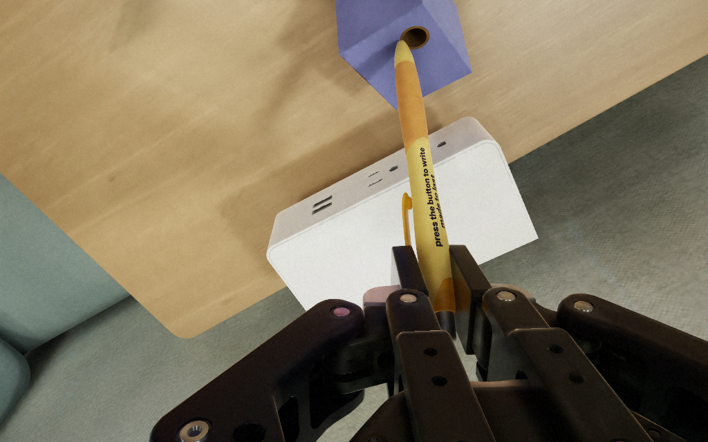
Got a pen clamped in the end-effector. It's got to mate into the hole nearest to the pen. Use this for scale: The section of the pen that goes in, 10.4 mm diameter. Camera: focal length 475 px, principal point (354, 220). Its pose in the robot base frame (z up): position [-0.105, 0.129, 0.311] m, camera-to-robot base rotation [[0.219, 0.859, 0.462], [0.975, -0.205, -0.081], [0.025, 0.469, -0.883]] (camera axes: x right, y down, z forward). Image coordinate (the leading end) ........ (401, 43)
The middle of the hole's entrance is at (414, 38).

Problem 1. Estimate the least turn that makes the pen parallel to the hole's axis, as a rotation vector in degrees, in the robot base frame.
[0, 2, 0]

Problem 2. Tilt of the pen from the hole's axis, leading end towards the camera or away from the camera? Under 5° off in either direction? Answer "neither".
neither

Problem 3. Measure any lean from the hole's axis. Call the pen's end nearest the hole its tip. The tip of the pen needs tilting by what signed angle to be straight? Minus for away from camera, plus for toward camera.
+2°

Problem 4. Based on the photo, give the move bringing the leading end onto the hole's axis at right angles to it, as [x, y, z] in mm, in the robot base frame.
[0.4, 6.5, 0.3]

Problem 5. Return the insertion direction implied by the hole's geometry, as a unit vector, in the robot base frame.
[-0.57, 0.08, -0.82]
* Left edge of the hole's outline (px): (402, 40)
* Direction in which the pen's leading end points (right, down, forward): [-0.06, -0.87, 0.48]
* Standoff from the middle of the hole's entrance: 2 mm
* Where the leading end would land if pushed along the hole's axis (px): (400, 40)
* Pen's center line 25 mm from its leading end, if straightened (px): (407, 84)
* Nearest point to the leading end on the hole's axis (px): (415, 41)
